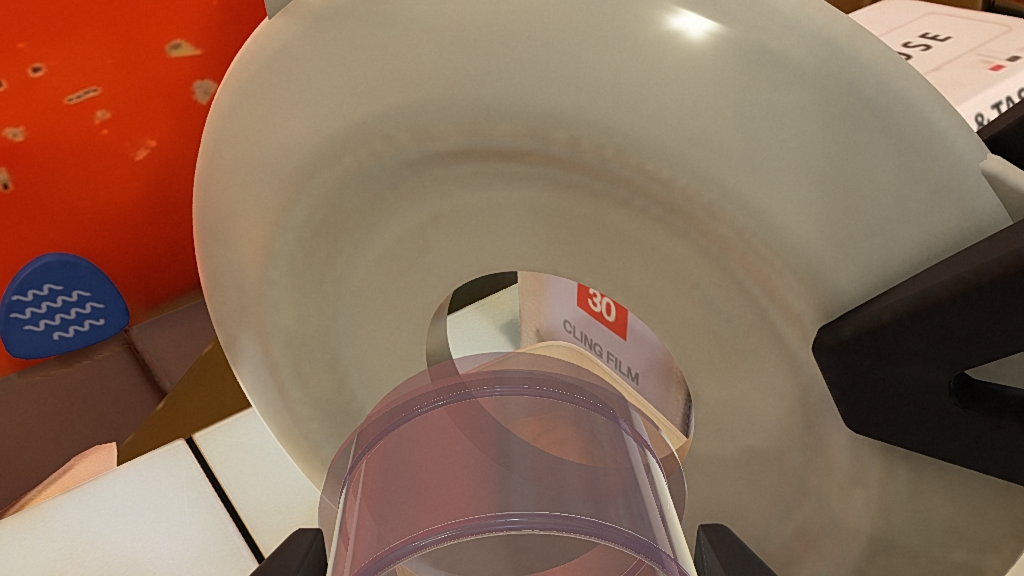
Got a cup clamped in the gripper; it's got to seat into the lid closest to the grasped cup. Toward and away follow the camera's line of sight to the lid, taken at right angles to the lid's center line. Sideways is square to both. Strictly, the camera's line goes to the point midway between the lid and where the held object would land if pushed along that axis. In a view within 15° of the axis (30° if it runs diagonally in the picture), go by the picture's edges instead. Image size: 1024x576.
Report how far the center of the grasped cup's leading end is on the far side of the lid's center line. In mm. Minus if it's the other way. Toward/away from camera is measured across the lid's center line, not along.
-5.9
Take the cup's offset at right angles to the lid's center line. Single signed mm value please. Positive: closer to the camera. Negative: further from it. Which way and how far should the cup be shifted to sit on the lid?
-5.9
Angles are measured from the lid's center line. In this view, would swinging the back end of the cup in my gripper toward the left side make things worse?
No
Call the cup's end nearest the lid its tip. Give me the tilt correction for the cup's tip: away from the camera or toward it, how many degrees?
Toward the camera, 15°
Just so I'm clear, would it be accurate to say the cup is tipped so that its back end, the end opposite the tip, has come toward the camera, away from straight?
Yes
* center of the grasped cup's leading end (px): (501, 474)
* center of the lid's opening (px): (537, 418)
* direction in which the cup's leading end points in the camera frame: [-0.06, -0.53, 0.85]
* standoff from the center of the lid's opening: 17.1 mm
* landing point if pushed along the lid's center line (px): (548, 393)
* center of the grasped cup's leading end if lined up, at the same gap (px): (490, 498)
